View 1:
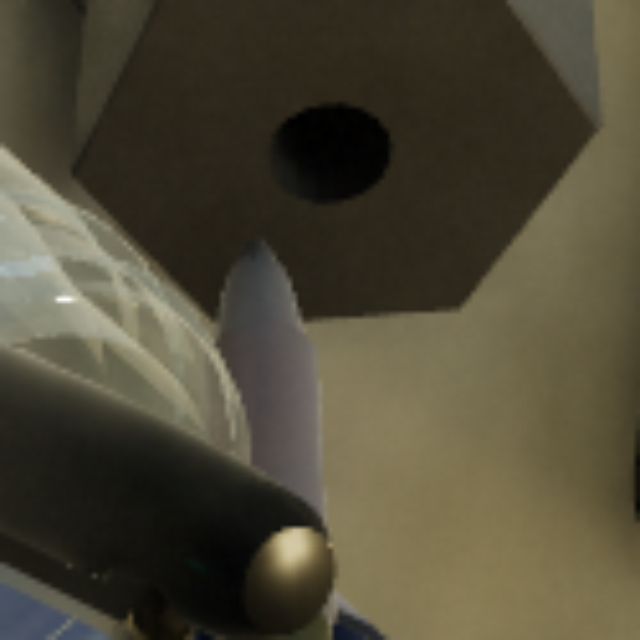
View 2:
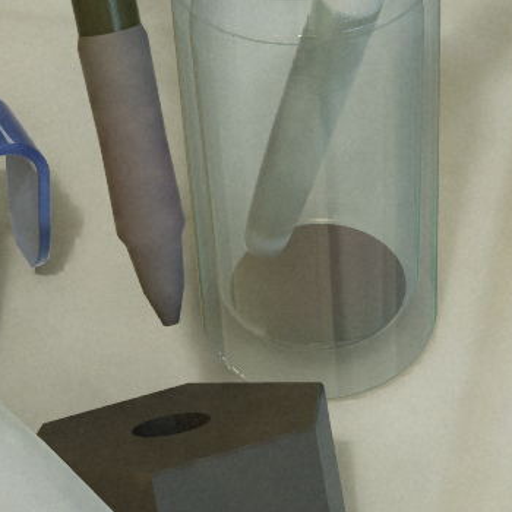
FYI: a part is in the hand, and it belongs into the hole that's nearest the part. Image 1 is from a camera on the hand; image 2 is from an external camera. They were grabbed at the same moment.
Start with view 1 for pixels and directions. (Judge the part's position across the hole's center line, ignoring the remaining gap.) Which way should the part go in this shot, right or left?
It should go right.
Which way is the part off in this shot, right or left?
It's off to the left.
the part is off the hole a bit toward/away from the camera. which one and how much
toward, 1.3 mm
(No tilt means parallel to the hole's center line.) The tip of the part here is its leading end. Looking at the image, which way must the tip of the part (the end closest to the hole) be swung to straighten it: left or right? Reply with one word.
right
